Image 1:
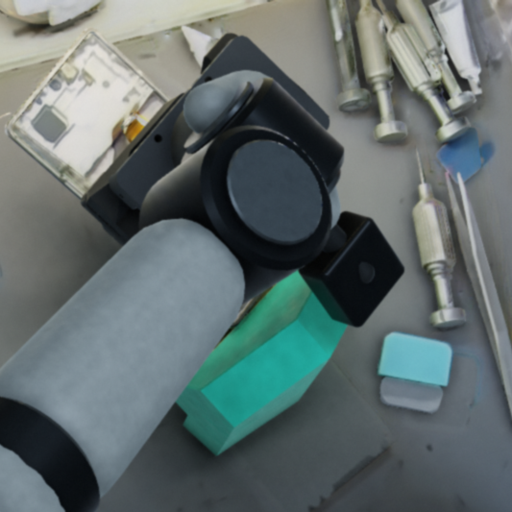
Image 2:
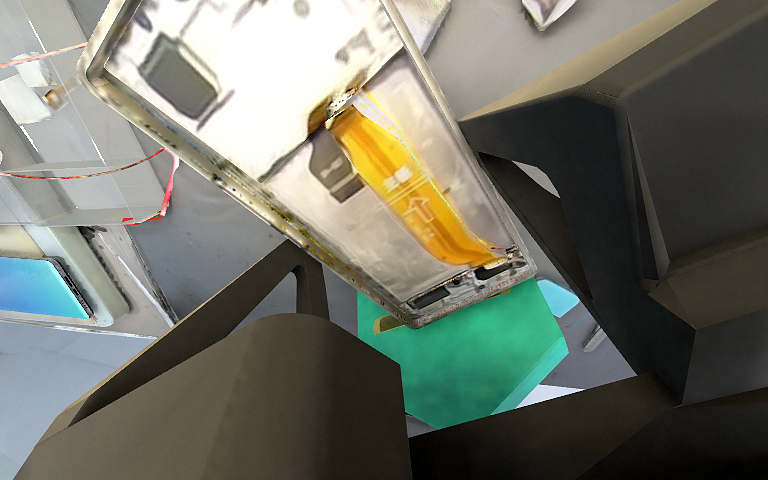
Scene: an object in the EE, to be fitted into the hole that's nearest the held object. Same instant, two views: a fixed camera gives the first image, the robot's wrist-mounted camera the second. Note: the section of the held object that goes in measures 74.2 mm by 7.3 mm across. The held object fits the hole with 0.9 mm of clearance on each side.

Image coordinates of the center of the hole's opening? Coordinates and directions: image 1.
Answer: (246, 311)
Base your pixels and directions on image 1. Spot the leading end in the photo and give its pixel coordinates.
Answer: (272, 280)
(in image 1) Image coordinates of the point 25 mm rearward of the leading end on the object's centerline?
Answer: (238, 250)
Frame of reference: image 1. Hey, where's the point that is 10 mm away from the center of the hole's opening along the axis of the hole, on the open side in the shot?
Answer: (234, 298)
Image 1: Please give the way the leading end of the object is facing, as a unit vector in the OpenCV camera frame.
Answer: [0.72, 0.65, 0.24]
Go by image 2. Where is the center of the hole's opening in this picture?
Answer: (434, 307)
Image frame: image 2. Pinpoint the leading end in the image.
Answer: (469, 301)
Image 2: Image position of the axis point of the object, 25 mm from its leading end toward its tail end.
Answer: (447, 277)
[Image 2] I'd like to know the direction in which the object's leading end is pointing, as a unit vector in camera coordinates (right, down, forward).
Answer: [0.60, 0.59, 0.54]
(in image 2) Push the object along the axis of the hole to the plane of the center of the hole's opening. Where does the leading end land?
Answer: (471, 302)
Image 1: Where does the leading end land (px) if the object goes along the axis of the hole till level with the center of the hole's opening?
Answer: (275, 284)
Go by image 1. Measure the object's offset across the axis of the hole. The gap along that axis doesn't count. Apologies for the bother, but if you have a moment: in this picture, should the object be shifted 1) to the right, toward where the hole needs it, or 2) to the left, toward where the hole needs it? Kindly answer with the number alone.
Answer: 2
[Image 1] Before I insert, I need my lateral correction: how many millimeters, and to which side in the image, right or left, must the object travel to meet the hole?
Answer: 21 mm, left
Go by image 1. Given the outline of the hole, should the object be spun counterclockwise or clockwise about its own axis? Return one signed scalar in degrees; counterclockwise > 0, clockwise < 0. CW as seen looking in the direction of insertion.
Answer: -5
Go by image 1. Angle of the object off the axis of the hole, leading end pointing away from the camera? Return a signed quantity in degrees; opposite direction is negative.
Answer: -7
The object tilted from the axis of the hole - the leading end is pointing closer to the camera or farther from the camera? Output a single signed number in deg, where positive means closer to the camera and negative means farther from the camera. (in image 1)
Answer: 7
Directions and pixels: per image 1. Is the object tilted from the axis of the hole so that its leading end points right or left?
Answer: right
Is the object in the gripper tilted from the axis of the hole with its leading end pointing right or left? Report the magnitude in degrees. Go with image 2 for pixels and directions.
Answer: 5° right
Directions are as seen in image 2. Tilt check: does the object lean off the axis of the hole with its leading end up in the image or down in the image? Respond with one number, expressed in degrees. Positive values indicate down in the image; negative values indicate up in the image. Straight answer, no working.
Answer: 8
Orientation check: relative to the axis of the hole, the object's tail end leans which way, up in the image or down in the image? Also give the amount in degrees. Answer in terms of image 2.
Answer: 8° up
